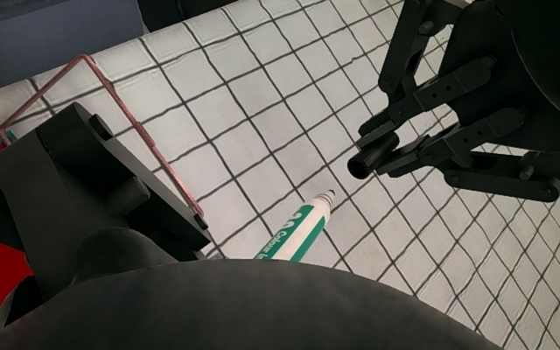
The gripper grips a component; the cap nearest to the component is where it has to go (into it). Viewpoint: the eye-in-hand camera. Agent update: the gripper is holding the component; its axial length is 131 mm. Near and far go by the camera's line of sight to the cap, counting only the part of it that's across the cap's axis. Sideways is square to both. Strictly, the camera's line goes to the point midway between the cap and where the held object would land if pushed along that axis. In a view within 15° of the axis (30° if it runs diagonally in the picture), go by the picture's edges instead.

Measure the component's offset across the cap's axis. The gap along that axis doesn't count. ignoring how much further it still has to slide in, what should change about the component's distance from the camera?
make it farther
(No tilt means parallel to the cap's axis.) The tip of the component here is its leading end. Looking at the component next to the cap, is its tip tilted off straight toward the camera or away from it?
Its tip is tilted off away from the camera.
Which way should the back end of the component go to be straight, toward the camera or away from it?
Away from the camera, by 23°.
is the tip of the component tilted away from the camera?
yes
